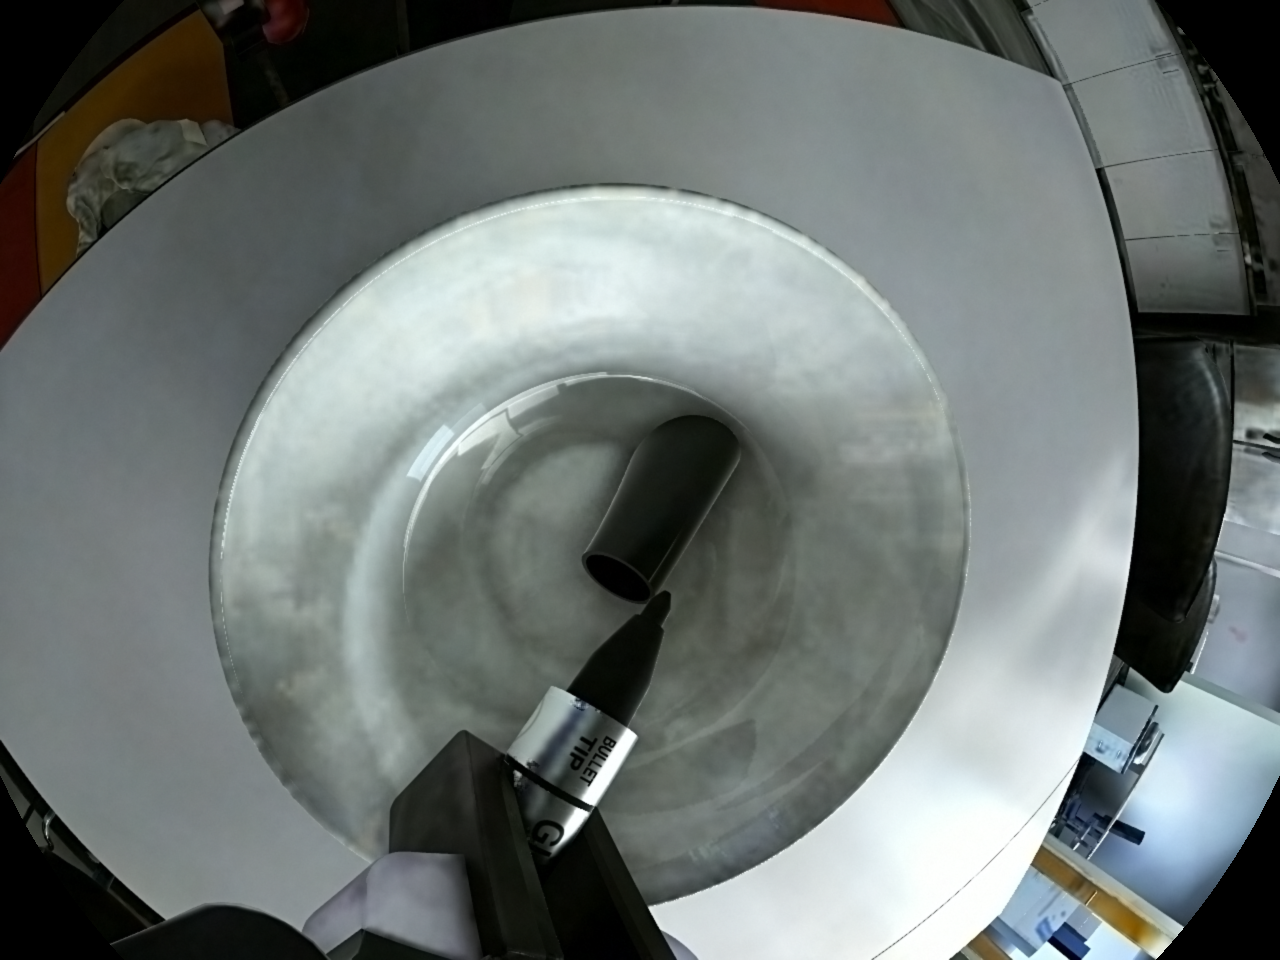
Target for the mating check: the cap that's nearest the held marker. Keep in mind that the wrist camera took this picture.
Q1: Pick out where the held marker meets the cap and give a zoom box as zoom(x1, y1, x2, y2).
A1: zoom(560, 520, 880, 840)
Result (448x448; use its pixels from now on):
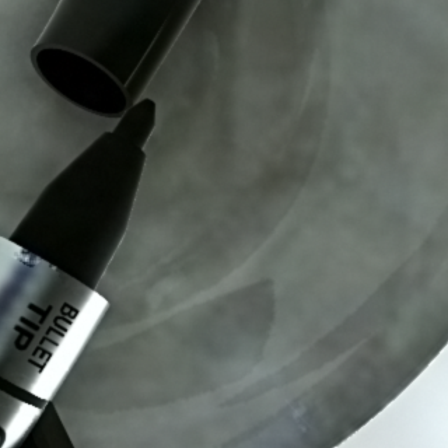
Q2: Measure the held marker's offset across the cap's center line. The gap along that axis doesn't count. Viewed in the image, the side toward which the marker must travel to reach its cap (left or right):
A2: Left
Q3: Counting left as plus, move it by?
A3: 8.8 mm
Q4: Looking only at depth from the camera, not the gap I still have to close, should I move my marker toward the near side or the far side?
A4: Toward the far side.
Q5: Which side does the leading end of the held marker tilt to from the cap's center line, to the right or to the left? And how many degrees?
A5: 1° right
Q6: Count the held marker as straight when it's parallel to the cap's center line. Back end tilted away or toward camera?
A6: away
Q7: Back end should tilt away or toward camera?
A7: toward
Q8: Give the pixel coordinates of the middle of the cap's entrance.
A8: (80, 82)
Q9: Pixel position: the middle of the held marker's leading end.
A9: (151, 100)
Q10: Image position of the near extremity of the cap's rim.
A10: (90, 61)
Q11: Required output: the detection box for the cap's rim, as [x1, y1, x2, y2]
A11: [36, 48, 125, 113]
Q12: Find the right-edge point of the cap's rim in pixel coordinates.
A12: (124, 108)
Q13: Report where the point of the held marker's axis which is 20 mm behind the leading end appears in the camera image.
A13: (65, 242)
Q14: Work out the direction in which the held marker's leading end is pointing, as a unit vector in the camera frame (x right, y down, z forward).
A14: [0.49, -0.70, 0.53]
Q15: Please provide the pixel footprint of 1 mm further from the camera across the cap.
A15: 3.1
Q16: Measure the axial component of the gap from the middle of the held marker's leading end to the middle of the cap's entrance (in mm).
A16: 0.9
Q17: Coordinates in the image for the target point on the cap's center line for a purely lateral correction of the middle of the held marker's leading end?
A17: (77, 87)
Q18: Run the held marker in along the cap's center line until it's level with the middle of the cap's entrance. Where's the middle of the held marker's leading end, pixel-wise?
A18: (154, 94)
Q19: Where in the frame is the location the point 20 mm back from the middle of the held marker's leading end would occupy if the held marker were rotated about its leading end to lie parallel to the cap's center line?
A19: (69, 241)
